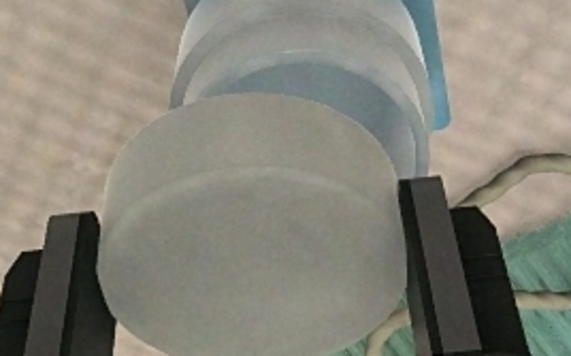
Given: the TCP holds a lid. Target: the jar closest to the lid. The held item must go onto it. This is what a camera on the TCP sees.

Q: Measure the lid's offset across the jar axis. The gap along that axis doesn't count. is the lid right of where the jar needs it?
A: no
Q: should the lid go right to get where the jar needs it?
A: yes
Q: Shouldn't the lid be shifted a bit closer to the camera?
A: Yes
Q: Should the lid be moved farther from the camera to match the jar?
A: No
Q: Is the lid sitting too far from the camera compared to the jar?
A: Yes
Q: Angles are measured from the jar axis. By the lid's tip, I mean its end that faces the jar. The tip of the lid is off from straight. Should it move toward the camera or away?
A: away
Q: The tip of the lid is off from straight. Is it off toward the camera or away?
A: toward
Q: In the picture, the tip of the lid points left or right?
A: left
